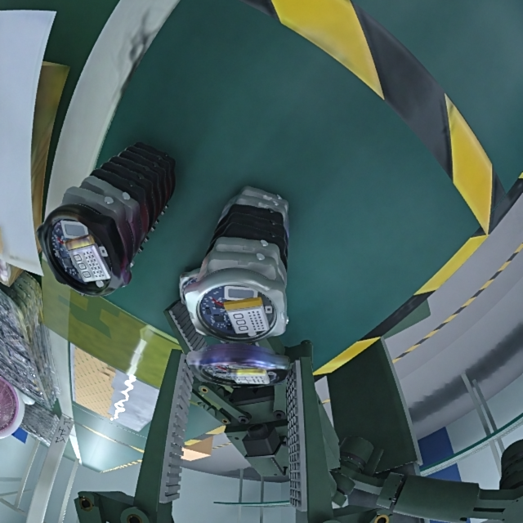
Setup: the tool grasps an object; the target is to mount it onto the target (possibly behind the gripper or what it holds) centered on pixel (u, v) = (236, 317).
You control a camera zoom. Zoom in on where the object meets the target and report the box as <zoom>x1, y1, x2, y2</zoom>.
<zoom>130, 210, 330, 410</zoom>
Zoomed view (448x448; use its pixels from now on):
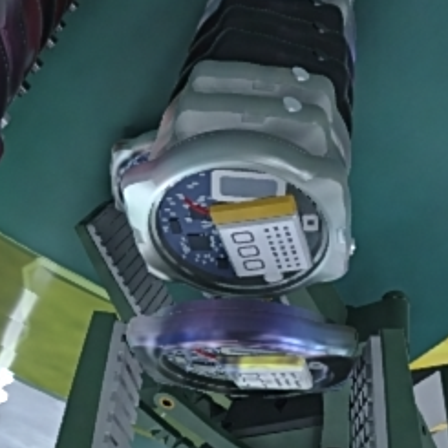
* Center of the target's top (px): (237, 239)
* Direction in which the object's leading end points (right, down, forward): [0.02, -0.75, 0.67]
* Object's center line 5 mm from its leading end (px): (244, 355)
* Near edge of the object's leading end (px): (253, 296)
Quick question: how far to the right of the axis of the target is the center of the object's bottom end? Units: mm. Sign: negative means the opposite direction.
4.0
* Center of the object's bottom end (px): (246, 334)
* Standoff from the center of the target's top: 10.2 mm
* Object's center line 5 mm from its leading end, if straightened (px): (244, 353)
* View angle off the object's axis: 70.4 degrees
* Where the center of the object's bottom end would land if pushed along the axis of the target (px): (249, 298)
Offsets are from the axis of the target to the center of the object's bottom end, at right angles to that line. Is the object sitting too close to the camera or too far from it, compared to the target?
Too far
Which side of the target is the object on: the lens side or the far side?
the far side
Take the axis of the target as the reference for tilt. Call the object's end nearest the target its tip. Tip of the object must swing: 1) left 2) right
2
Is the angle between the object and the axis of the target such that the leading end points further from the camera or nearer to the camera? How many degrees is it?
Nearer, 14.6 degrees
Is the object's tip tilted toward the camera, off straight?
Yes.
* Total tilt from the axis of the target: 14.8 degrees
